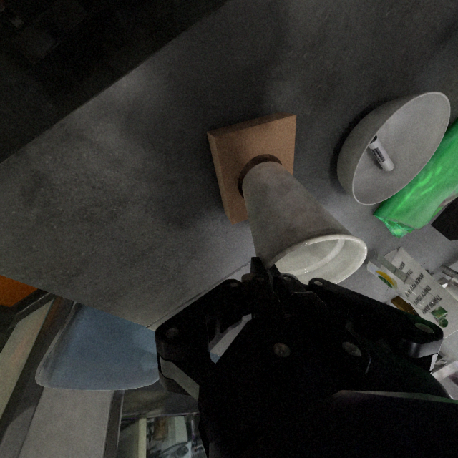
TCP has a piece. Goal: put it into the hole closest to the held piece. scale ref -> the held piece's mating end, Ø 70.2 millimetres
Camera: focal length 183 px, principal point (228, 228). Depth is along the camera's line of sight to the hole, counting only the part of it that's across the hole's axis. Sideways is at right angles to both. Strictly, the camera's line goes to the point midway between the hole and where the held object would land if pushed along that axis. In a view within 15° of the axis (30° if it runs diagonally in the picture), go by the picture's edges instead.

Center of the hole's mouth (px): (261, 180)
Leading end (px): (264, 183)
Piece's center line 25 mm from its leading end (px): (269, 192)
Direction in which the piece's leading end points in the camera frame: [-0.14, -0.70, 0.70]
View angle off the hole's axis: 36.1 degrees
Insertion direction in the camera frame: [-0.33, -0.57, 0.75]
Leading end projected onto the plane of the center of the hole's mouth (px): (261, 180)
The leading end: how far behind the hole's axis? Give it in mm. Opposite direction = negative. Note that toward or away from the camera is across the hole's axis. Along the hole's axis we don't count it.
-0.4
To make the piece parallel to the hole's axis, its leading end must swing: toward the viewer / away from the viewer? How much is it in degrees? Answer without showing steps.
3.4 degrees toward
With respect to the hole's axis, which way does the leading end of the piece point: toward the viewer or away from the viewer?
Away
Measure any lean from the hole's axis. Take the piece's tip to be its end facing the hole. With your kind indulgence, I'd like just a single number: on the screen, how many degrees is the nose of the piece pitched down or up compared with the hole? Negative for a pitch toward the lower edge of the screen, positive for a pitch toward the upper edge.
+12.8°
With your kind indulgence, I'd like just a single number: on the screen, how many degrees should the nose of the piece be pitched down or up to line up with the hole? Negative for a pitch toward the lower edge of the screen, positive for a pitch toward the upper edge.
-12.8°
